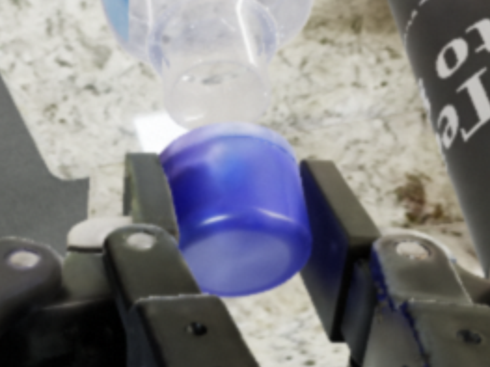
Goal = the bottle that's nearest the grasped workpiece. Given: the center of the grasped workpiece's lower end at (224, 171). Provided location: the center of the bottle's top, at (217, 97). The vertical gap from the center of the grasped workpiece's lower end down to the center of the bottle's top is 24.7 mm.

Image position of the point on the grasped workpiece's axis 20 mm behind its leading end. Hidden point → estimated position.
(234, 248)
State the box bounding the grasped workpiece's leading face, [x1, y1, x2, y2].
[152, 120, 297, 215]
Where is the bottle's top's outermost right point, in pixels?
(272, 91)
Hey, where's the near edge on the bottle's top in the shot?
(213, 56)
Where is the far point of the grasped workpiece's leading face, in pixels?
(228, 214)
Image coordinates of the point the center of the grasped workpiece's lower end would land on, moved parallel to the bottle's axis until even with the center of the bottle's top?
(216, 92)
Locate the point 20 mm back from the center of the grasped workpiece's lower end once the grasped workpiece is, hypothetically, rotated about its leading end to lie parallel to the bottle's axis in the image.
(231, 247)
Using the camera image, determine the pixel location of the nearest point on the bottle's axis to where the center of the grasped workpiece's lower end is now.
(225, 176)
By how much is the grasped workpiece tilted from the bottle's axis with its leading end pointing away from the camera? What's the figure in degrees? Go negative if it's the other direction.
-0.9
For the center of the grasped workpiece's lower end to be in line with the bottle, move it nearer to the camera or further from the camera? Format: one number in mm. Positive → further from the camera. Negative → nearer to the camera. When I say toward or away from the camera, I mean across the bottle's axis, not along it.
1.7
